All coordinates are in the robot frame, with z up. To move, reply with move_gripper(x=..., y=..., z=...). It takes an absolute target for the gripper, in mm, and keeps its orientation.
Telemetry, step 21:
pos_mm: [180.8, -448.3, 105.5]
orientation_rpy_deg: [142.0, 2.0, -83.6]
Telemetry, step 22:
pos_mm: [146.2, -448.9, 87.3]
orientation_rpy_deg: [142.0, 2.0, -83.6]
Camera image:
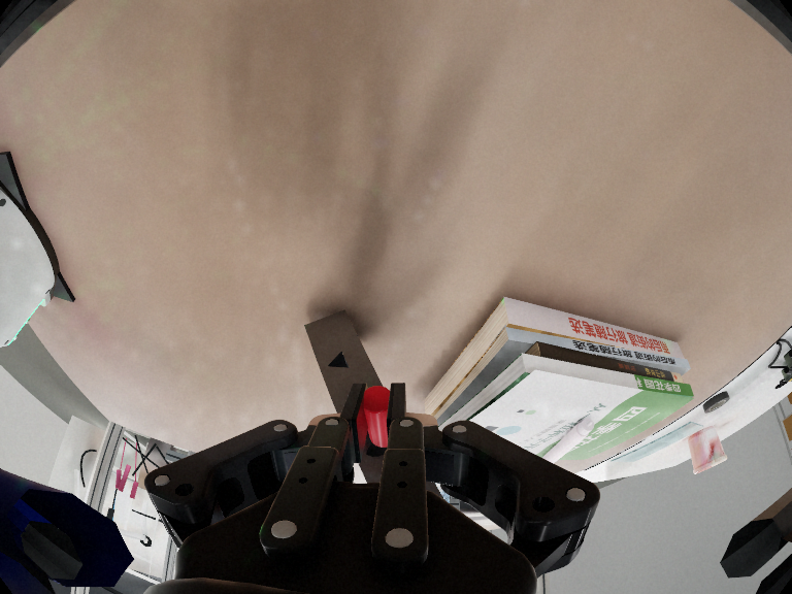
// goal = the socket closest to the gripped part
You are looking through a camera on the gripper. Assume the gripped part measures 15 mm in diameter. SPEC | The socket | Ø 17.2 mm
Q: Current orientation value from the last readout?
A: [142.0, 2.0, -83.6]
